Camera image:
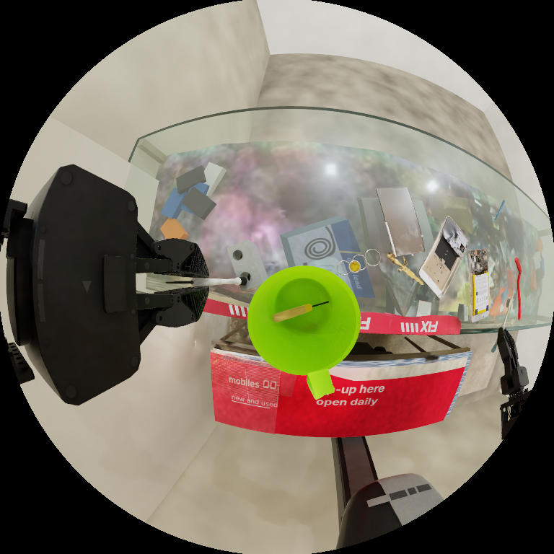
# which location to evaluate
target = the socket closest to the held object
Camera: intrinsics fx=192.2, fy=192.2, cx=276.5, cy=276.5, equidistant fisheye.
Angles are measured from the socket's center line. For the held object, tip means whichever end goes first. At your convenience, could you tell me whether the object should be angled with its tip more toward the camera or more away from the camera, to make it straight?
Away
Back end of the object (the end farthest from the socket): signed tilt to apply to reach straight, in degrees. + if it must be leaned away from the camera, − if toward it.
-15°
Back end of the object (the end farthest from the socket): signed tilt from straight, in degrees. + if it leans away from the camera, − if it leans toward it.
15°
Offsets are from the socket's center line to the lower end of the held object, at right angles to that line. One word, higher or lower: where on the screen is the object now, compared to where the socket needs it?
lower
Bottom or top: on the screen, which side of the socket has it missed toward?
bottom
